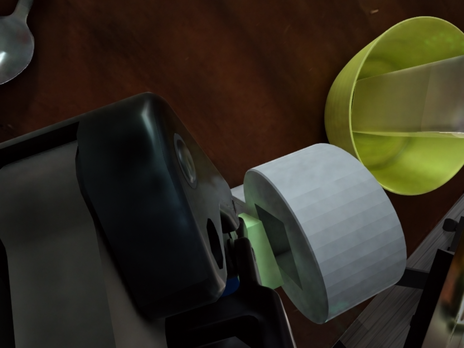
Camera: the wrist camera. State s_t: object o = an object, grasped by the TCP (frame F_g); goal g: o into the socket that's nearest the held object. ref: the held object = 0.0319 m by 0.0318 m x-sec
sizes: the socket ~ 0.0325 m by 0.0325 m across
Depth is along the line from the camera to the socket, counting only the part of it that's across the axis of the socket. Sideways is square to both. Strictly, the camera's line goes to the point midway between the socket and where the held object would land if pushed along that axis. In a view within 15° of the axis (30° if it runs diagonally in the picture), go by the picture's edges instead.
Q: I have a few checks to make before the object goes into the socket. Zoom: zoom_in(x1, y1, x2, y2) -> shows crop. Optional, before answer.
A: zoom_in(190, 140, 380, 330)
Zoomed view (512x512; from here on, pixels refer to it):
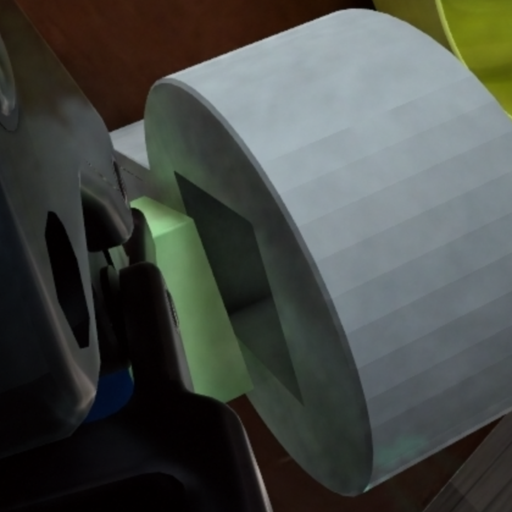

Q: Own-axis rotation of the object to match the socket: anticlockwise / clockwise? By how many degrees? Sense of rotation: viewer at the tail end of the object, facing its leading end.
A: 10° clockwise

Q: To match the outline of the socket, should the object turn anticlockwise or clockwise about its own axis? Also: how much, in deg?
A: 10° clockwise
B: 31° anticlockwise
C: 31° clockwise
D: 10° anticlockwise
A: A

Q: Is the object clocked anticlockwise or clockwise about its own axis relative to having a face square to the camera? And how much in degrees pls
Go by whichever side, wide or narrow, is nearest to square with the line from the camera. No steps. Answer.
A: 20° clockwise

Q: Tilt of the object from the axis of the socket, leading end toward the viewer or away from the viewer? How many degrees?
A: 0°

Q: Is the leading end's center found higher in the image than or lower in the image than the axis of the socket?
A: Higher

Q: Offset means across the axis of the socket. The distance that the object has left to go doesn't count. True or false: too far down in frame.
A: False

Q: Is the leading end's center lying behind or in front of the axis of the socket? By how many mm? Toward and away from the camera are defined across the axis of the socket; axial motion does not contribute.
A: 15.7 mm behind

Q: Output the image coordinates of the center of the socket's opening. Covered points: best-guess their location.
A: (233, 277)

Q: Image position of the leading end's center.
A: (194, 282)

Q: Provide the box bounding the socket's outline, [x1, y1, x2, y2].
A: [173, 169, 305, 408]

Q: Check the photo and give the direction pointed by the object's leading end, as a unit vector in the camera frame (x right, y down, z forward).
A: [0.91, -0.35, 0.21]

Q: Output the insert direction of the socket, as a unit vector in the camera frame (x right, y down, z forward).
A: [0.91, -0.35, 0.22]

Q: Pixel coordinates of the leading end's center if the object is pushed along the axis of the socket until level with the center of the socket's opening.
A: (208, 276)

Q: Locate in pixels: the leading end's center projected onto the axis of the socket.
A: (217, 285)
